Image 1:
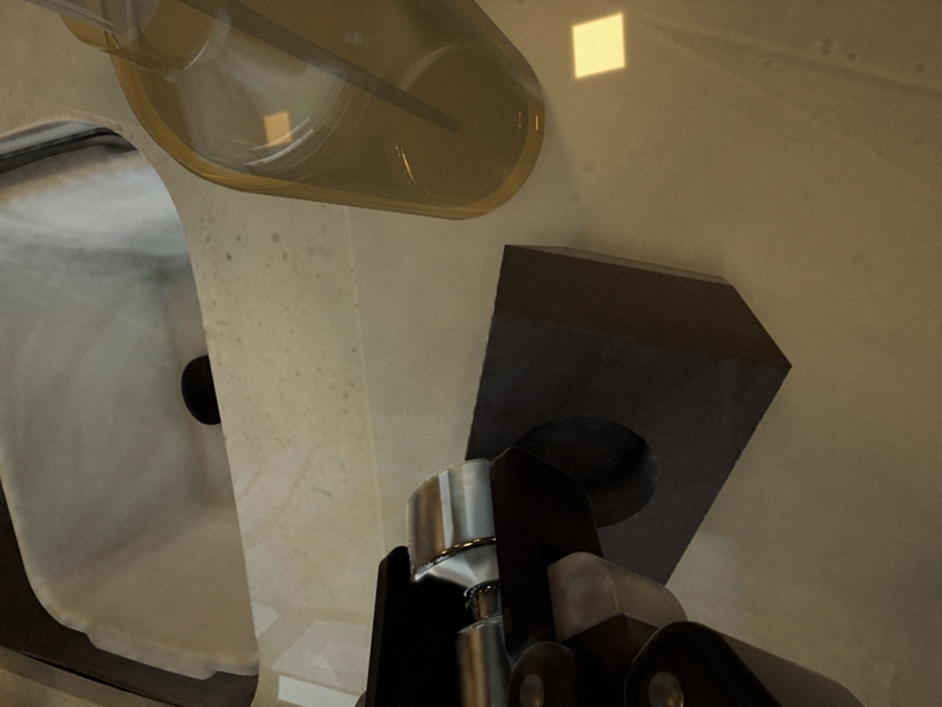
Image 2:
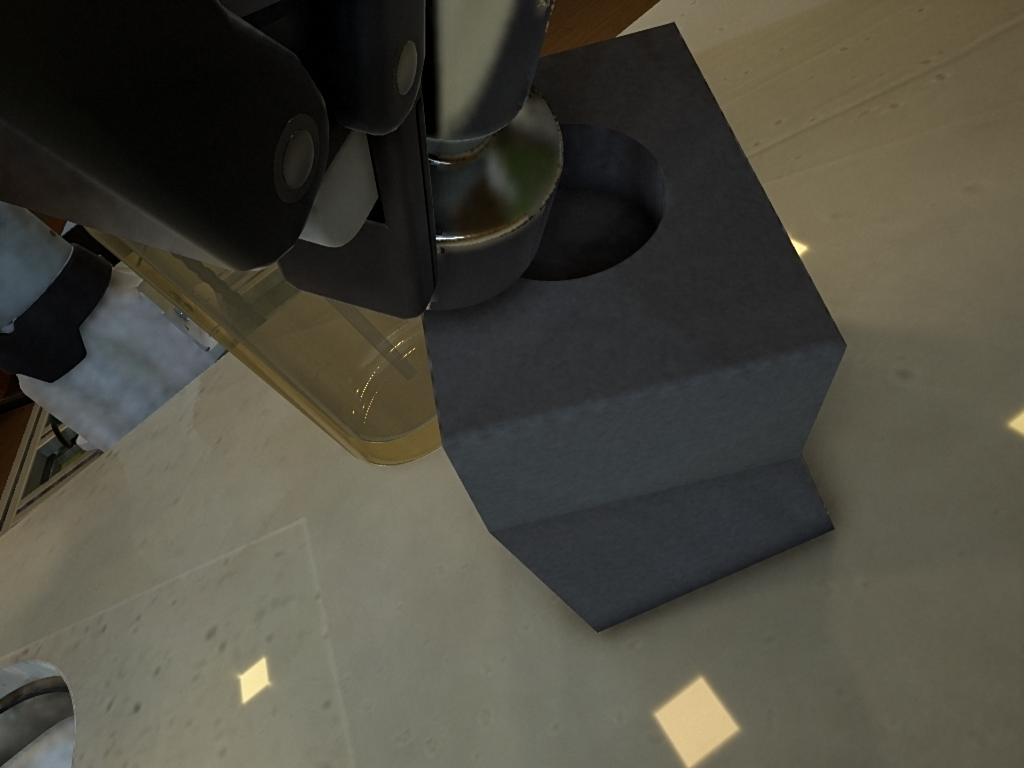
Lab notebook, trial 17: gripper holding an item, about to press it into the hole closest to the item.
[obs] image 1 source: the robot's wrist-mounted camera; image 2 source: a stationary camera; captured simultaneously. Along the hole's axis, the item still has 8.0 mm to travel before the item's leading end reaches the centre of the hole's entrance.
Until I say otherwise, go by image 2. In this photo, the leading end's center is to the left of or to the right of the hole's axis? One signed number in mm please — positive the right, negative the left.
-21.7
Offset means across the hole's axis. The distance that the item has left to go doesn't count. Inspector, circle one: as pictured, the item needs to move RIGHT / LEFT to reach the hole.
Right
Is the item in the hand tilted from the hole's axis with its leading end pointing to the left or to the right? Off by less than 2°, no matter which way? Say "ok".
left
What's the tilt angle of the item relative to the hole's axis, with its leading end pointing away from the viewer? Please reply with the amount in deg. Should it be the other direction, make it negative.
10.5
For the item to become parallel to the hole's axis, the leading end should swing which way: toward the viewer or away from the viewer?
toward
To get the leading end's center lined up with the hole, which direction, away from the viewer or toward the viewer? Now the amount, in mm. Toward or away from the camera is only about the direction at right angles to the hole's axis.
5.1 mm away
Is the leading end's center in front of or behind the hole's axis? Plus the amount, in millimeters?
5.1 mm in front
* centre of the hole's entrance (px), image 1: (579, 477)
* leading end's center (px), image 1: (483, 499)
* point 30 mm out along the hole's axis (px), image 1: (588, 591)
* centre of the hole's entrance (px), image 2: (560, 196)
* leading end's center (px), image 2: (432, 215)
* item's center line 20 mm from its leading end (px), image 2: (439, 128)
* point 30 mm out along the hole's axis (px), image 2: (539, 42)
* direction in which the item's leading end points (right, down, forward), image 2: [-0.15, 0.39, 0.91]
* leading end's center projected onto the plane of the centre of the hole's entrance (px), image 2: (443, 248)
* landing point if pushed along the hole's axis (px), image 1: (486, 474)
